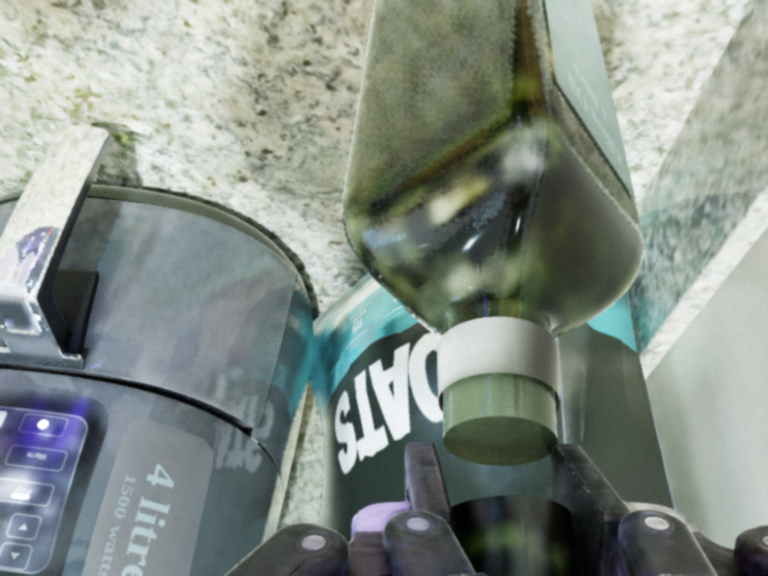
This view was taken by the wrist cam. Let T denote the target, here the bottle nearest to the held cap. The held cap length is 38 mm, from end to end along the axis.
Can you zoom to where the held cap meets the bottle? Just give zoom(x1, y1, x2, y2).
zoom(360, 336, 600, 576)
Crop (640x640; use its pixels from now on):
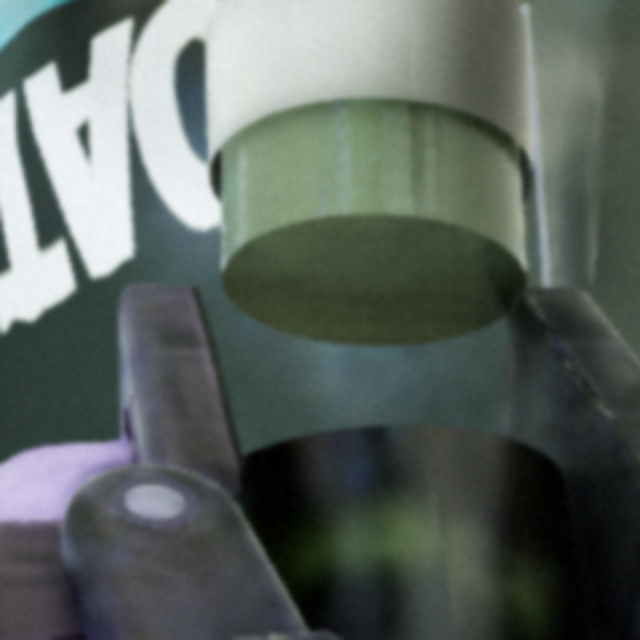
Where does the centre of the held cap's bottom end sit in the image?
[378, 500]
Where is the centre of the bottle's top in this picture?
[372, 284]
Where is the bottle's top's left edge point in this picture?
[220, 283]
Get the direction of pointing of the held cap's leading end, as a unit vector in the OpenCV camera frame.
[0.00, -0.76, 0.65]
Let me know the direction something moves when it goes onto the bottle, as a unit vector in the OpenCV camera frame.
[0.08, -0.78, 0.62]
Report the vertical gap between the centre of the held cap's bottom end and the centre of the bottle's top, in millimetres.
19.6
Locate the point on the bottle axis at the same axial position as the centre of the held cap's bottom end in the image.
[379, 501]
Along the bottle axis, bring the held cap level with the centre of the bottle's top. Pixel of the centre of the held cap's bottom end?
[371, 282]
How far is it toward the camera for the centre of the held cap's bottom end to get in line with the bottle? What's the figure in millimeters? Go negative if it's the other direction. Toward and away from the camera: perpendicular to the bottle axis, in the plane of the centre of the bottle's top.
-0.3
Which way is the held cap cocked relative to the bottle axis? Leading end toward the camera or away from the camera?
away
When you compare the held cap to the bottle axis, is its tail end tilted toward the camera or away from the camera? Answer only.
toward
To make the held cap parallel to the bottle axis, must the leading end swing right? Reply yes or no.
yes
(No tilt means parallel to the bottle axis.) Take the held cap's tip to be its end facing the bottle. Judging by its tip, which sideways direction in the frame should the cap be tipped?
Right
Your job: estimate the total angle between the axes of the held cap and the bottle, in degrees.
5.1
